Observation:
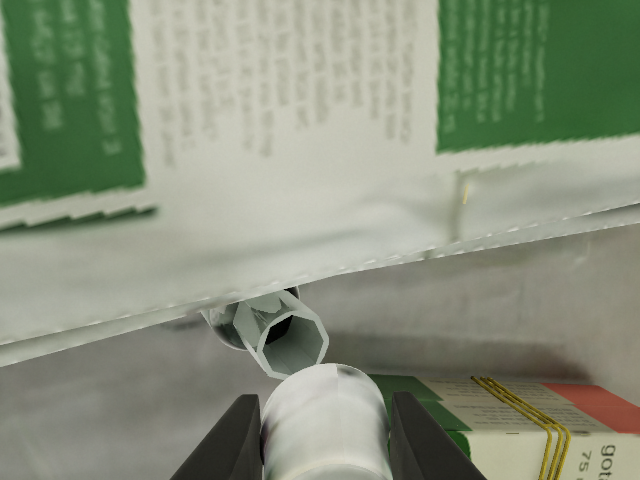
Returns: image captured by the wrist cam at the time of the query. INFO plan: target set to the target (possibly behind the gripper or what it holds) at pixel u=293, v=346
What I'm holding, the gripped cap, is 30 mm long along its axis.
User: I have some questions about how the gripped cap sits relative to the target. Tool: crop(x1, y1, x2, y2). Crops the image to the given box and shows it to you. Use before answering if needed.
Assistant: crop(120, 160, 440, 480)
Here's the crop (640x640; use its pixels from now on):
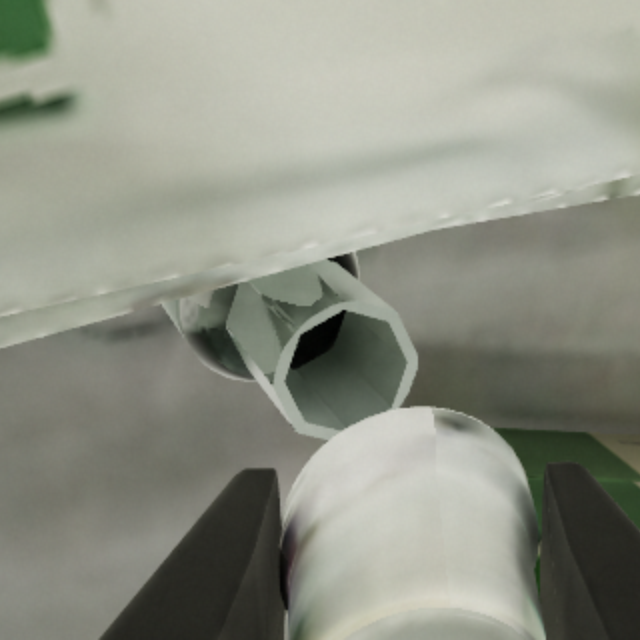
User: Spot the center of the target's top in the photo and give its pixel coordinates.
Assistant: (346, 372)
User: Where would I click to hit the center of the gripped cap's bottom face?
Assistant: (405, 515)
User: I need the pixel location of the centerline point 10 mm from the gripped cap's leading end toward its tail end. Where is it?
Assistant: (409, 574)
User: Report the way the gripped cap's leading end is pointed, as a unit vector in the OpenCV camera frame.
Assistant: [-0.03, -0.22, 0.97]
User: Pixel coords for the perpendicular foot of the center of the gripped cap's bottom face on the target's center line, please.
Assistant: (468, 505)
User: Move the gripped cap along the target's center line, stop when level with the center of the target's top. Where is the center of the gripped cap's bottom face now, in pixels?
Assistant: (296, 379)
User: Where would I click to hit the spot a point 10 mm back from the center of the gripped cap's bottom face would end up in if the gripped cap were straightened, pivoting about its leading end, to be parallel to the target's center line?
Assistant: (446, 566)
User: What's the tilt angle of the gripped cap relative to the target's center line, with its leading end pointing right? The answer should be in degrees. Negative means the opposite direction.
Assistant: +17
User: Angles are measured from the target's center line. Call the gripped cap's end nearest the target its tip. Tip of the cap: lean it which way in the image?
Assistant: Left
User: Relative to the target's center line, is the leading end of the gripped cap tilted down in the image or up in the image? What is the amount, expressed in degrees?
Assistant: 2 degrees up
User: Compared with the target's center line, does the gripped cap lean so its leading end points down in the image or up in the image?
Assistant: Up
